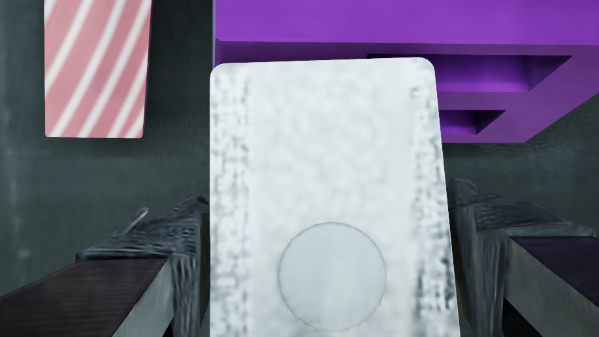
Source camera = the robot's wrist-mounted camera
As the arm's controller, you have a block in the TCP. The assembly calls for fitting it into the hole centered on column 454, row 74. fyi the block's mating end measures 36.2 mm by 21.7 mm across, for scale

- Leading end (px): (321, 85)
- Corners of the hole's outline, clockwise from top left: (367, 53), (573, 55), (528, 92), (347, 91)
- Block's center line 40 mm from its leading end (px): (330, 321)
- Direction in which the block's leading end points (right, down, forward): [-0.03, -0.93, 0.36]
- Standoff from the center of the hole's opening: 0.005 m
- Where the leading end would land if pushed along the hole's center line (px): (320, 59)

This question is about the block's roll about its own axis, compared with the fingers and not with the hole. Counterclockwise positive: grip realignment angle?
-2°

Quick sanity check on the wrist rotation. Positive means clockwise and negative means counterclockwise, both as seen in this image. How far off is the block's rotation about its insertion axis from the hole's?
-7°

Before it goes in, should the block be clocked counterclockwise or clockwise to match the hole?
clockwise

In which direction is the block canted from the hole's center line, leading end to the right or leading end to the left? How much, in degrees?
Left, 1°

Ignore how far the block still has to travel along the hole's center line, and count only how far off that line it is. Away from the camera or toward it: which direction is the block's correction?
Away from the camera.

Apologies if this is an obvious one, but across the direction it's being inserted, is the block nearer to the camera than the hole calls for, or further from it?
nearer

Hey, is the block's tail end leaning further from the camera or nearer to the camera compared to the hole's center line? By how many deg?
Nearer, 5°

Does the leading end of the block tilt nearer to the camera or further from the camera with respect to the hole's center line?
Further

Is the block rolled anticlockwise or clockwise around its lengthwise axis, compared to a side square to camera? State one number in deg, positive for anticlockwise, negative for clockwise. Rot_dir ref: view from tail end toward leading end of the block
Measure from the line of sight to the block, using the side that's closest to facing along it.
-1
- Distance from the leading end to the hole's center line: 0.027 m
